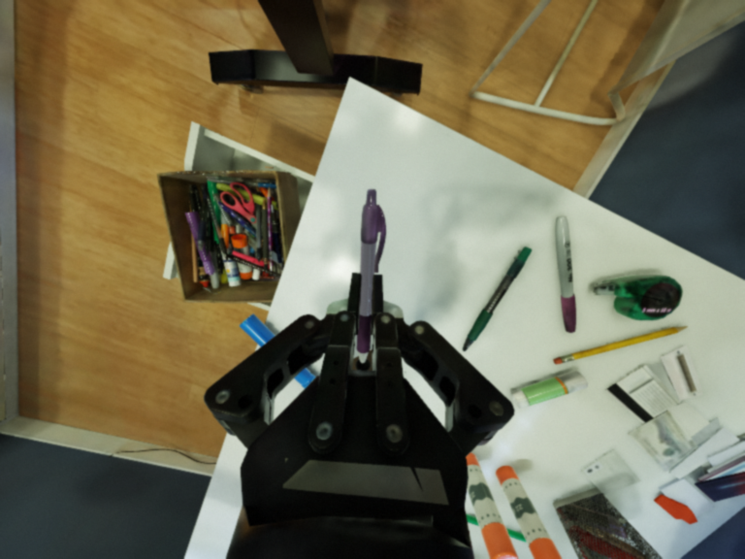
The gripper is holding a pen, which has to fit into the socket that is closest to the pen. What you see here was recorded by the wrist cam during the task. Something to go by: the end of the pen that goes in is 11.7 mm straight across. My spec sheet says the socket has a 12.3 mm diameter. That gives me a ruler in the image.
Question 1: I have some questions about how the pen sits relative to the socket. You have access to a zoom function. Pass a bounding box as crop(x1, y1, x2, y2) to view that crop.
crop(300, 310, 400, 410)
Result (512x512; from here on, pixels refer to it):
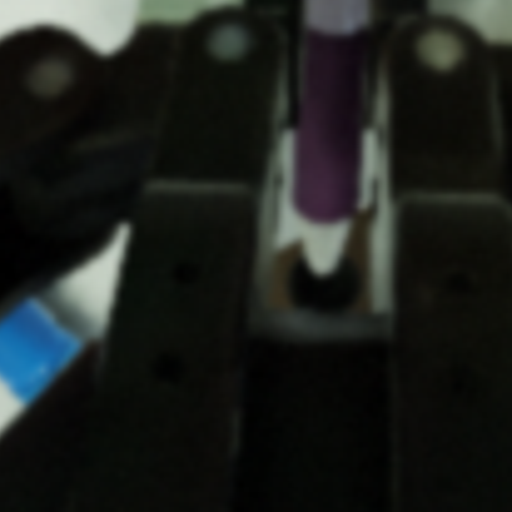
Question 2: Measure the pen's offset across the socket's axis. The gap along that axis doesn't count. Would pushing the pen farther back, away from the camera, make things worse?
No
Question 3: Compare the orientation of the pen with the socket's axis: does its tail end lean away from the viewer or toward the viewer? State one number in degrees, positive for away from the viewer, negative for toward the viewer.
12
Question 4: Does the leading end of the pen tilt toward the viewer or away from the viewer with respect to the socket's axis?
toward
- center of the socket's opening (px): (323, 283)
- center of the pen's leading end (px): (322, 265)
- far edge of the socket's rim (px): (325, 252)
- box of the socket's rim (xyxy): [289, 252, 357, 315]
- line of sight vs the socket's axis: 29°
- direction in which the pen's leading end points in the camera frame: [-0.06, 0.87, 0.49]
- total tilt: 12°
